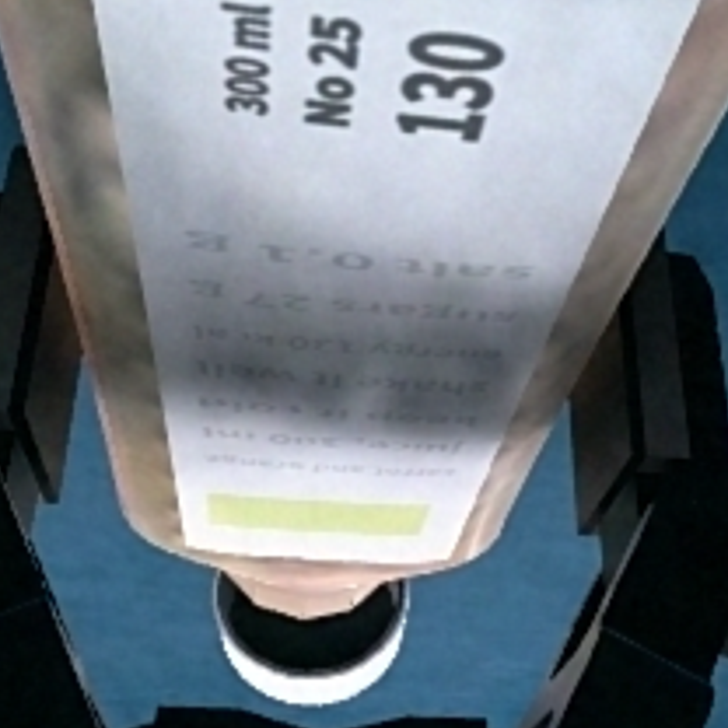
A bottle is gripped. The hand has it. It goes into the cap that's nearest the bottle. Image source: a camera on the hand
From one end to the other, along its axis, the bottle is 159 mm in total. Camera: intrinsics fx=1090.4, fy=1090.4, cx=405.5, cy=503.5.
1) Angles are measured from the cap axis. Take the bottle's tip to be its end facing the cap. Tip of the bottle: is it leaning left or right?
Left.
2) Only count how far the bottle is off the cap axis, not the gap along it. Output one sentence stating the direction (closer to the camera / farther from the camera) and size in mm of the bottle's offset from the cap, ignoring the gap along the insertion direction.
The bottle is 1.8 mm farther from the camera.
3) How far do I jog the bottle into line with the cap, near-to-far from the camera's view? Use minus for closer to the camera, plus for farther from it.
-1.8 mm
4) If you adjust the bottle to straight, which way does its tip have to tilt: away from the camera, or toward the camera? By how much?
Toward the camera, 9 degrees
